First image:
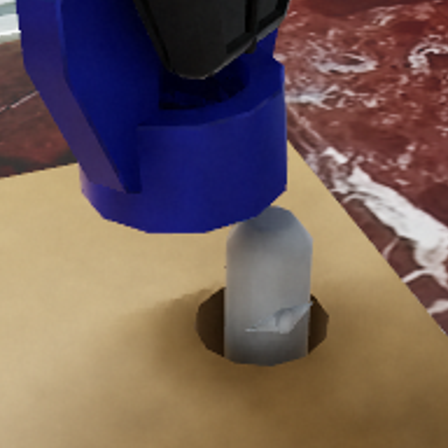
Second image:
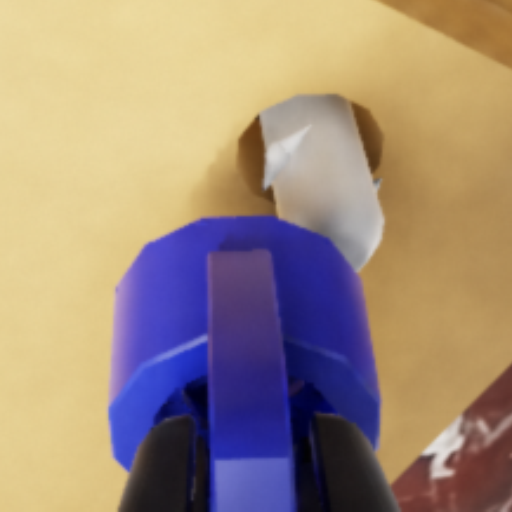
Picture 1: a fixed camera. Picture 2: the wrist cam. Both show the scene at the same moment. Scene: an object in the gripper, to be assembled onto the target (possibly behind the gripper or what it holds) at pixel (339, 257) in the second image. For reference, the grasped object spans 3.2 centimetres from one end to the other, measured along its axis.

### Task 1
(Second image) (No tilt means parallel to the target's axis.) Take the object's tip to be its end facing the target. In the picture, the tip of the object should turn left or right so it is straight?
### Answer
left
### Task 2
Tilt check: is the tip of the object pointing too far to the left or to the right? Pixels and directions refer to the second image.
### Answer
right
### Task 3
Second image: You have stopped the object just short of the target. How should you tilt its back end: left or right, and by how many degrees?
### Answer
Right, 4°
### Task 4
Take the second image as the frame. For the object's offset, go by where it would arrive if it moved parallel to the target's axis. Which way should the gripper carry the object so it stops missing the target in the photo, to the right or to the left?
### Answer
It should carry it to the right.
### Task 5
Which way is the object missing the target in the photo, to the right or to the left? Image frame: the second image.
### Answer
It's missing it to the left.
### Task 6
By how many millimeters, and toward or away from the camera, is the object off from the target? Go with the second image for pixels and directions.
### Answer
0.6 mm away from the camera.
